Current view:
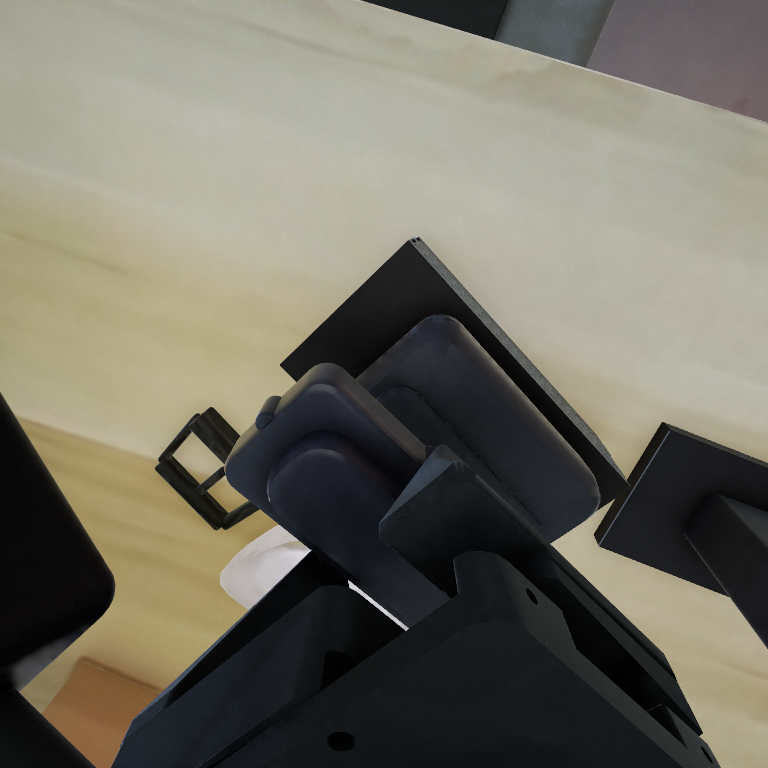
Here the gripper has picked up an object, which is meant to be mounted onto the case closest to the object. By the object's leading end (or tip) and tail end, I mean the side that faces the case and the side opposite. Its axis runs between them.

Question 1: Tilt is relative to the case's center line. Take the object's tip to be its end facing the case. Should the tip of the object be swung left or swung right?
It should be swung right.

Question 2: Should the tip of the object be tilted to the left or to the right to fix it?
The tip should be tilted to the right.

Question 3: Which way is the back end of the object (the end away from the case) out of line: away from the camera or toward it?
Away from the camera

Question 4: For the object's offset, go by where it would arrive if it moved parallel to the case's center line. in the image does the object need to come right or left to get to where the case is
right

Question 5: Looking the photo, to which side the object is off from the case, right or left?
Left

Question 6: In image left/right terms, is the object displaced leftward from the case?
Yes

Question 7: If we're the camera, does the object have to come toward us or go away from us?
away from us
